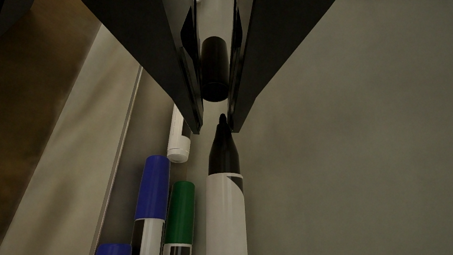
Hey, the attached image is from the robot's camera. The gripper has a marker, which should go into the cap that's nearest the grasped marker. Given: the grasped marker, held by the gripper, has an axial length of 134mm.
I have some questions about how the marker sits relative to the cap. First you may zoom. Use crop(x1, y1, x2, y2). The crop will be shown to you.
crop(160, 60, 280, 180)
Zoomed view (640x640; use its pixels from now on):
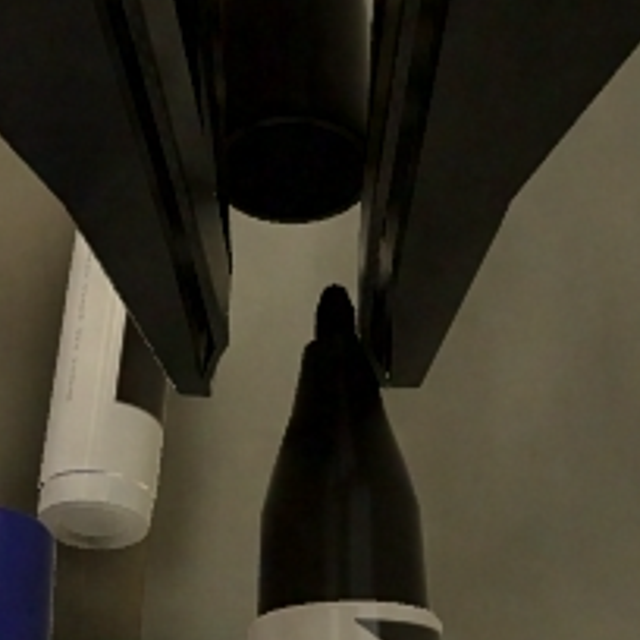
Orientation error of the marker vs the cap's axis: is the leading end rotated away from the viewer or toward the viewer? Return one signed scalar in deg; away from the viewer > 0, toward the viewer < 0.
-7
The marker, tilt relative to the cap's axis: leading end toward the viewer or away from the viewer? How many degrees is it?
7 deg toward
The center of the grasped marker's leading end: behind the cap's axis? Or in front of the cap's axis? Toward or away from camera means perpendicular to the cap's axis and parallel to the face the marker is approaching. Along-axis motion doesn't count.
Behind
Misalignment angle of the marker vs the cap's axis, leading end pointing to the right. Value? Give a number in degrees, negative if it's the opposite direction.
-1
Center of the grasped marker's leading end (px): (334, 282)
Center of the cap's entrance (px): (292, 172)
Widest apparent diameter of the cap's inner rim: 145 px
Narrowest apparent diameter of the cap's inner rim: 96 px
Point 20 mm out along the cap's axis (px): (291, 333)
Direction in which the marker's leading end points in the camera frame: [-0.03, -0.91, 0.42]
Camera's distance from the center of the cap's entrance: 12.9 cm
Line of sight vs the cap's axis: 49 deg
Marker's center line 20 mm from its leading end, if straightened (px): (337, 459)
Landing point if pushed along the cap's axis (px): (333, 191)
